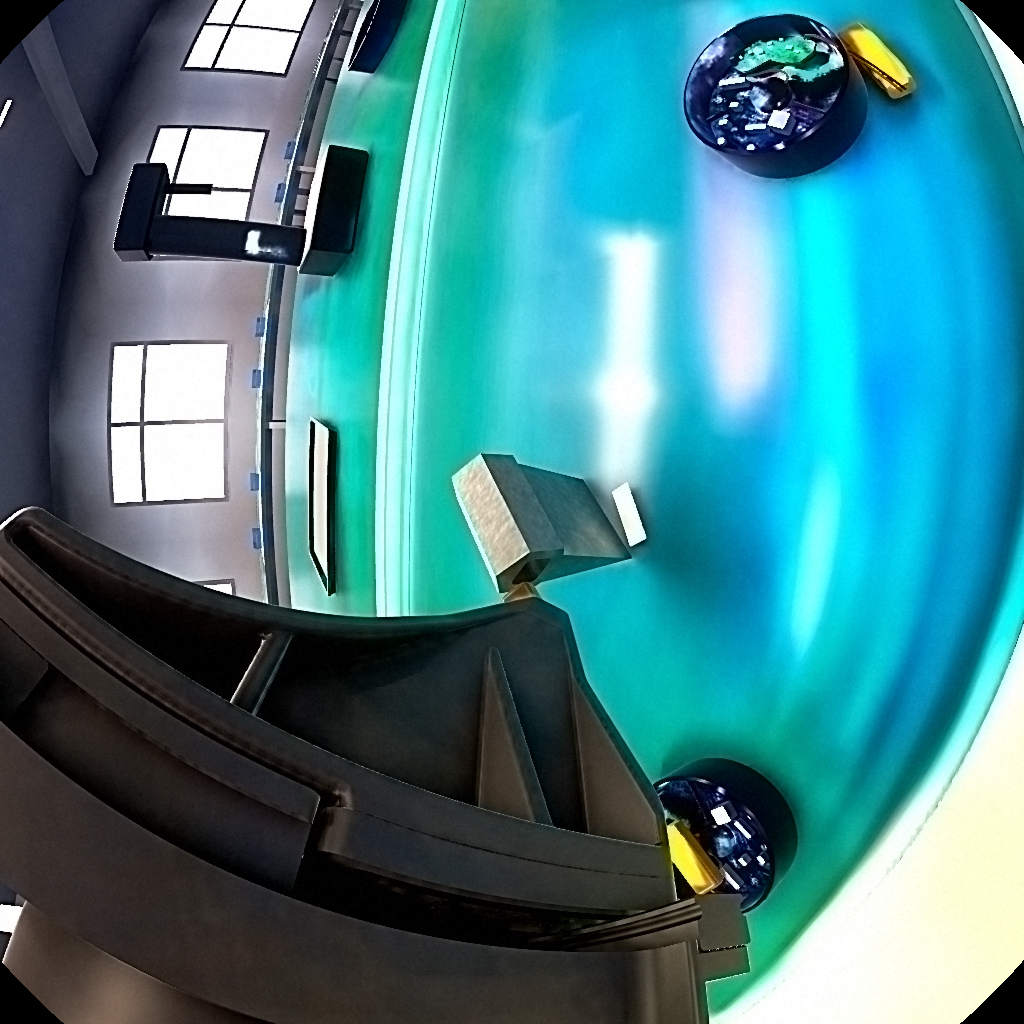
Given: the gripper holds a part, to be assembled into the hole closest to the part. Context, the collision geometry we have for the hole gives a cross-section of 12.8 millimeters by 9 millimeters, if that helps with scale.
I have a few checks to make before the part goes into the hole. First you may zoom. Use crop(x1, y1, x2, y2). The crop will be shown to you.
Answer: crop(450, 530, 590, 670)
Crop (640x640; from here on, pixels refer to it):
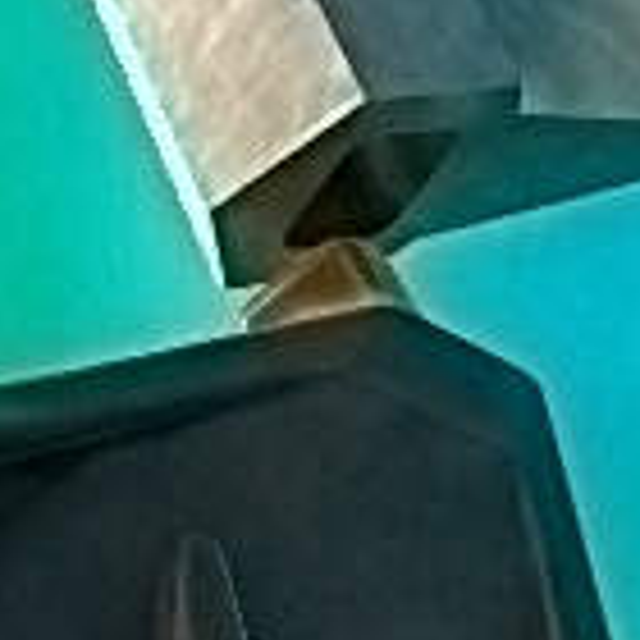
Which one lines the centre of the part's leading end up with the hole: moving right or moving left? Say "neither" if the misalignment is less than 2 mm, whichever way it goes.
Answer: right
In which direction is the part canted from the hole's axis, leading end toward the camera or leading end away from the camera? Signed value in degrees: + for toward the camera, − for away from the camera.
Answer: 0
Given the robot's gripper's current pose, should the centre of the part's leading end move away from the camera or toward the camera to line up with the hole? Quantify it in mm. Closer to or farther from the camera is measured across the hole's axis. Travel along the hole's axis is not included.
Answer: 0.0 mm
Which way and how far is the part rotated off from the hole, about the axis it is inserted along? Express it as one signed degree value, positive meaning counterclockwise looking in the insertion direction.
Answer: -35°
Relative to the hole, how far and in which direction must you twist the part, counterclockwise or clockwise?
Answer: Twist it 35° counterclockwise.
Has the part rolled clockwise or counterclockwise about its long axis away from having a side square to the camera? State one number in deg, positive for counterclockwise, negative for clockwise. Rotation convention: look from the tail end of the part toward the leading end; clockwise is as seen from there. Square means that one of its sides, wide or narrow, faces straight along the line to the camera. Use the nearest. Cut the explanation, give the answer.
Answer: 16
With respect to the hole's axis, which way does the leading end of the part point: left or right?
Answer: left
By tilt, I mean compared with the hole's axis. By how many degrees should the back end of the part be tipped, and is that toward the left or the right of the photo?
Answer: 6°, toward the left.
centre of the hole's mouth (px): x=369, y=191
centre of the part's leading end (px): x=299, y=277
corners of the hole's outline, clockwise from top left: x=356, y=138, x=471, y=126, x=381, y=238, x=270, y=254
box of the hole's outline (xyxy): [270, 126, 471, 254]
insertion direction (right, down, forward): [-0.38, -0.76, 0.53]
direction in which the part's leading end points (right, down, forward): [-0.47, -0.71, 0.53]
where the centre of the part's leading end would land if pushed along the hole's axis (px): x=279, y=234
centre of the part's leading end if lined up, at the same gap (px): x=390, y=234
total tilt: 6°
